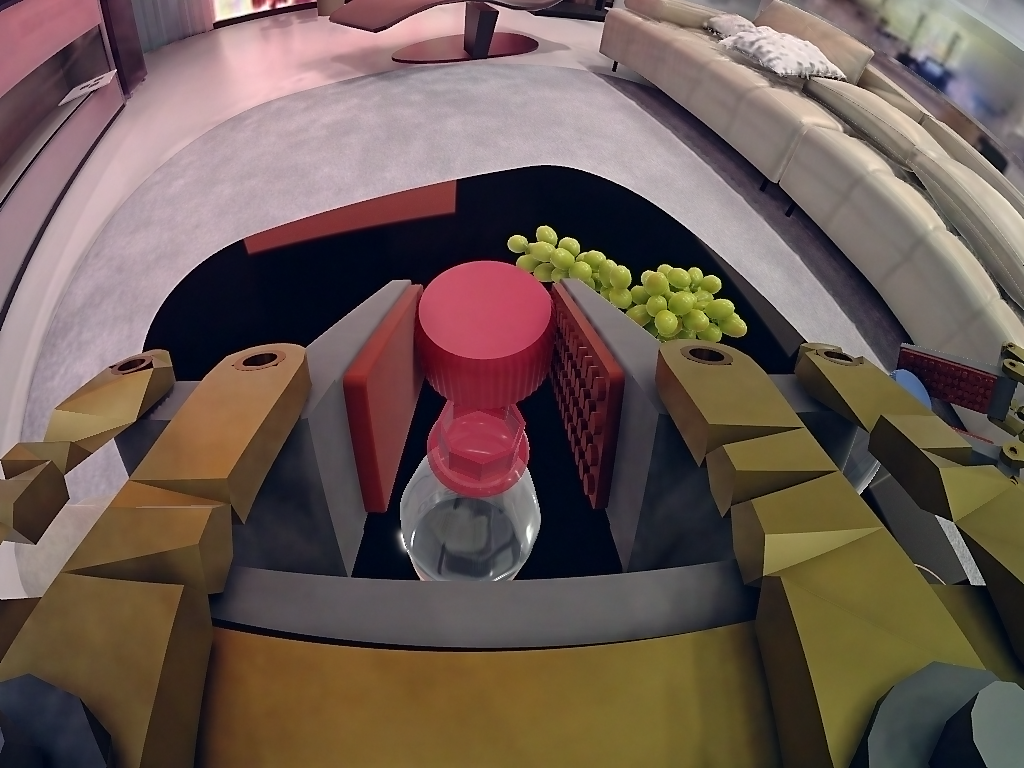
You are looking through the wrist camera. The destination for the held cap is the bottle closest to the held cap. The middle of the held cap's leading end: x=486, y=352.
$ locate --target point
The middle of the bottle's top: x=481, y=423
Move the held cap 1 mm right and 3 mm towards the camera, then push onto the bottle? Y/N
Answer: No. Tilt the held cap's upper end 5° right, pivoting on its leading end. Then make that move, and guide it straight on.
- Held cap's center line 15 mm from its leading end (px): x=484, y=308
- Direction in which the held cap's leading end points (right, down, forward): [-0.03, 0.54, 0.84]
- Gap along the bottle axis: 29 mm
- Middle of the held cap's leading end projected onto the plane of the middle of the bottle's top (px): x=478, y=414
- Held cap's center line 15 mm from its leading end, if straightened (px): x=491, y=307
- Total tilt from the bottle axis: 5°
